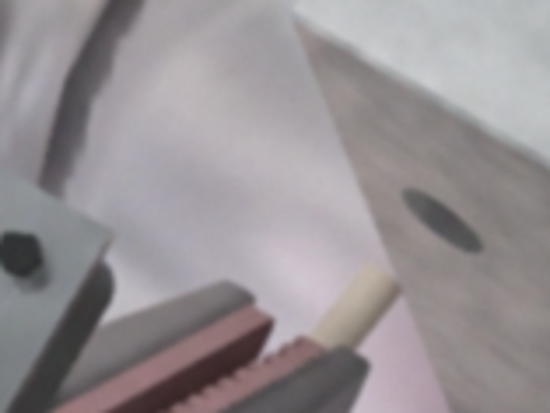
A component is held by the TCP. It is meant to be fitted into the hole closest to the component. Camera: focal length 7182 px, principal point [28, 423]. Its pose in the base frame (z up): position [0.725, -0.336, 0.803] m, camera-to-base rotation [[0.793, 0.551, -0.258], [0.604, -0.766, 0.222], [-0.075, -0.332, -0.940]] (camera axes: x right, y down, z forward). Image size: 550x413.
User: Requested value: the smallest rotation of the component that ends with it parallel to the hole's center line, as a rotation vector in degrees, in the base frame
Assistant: [0, 0, 1]

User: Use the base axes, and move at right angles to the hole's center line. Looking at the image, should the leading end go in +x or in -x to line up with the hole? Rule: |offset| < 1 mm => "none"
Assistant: +x

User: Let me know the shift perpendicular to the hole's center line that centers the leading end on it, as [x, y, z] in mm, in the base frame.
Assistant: [3.2, 0.0, 8.3]

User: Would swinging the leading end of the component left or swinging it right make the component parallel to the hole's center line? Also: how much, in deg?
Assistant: 0°

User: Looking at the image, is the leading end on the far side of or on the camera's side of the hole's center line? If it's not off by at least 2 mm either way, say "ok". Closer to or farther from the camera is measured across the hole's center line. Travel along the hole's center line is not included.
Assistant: Far side

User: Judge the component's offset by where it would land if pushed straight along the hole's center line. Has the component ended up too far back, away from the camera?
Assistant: Yes

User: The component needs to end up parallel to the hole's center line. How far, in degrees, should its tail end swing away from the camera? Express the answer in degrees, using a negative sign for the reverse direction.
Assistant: 0

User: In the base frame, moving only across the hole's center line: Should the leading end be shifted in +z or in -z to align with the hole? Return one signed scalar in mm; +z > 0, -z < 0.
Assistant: 8.3
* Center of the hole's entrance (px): [442, 220]
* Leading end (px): [383, 277]
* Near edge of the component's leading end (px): [387, 273]
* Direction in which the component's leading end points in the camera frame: [0.61, -0.76, 0.22]
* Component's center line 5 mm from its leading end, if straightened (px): [354, 315]
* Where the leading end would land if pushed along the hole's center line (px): [418, 233]
